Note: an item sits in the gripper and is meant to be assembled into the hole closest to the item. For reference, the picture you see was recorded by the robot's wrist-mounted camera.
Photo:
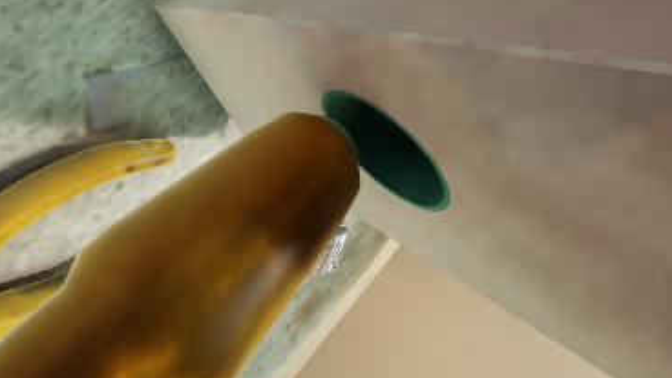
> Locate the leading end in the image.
(333, 139)
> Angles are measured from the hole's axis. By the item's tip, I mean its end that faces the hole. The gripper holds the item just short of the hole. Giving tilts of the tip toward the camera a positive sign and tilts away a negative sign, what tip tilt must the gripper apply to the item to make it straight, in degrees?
+12°
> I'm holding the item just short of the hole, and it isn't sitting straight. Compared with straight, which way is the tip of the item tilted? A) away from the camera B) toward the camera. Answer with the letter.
A
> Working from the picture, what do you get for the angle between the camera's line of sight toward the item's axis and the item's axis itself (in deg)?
59
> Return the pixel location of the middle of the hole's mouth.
(379, 151)
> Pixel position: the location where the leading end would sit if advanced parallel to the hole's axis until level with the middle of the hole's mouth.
(350, 121)
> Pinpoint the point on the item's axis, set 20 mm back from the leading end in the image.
(255, 216)
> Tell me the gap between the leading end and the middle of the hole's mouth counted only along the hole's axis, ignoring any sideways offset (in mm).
5
